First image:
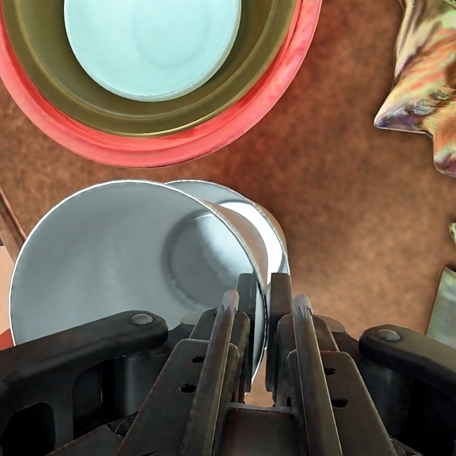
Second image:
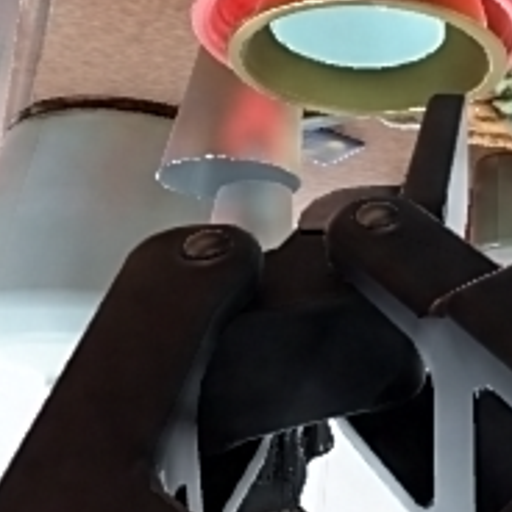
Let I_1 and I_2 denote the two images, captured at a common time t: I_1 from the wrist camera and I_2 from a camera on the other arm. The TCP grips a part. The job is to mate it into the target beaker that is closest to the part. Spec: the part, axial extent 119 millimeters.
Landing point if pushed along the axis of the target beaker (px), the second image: [256, 182]
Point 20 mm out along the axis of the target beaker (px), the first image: [177, 288]

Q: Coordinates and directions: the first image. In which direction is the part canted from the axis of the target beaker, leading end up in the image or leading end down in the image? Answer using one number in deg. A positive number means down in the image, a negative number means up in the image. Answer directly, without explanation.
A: +1.1
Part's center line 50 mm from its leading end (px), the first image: [190, 276]
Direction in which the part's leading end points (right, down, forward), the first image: [0.18, -0.07, 0.98]
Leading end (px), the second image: [255, 189]

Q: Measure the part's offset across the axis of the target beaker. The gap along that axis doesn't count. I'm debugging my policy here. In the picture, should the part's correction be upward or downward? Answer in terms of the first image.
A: Downward

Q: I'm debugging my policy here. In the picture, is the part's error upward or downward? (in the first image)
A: Upward
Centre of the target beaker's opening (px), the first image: [189, 280]
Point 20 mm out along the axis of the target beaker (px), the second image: [226, 205]
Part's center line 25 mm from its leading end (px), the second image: [252, 220]
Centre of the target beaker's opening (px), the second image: [230, 181]
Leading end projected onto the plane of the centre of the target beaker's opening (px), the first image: [216, 259]

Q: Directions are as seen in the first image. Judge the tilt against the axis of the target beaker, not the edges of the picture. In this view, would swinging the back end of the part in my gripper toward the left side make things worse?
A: No
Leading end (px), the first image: [214, 260]

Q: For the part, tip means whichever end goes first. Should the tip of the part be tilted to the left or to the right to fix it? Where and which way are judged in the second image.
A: The tip should be tilted to the right.
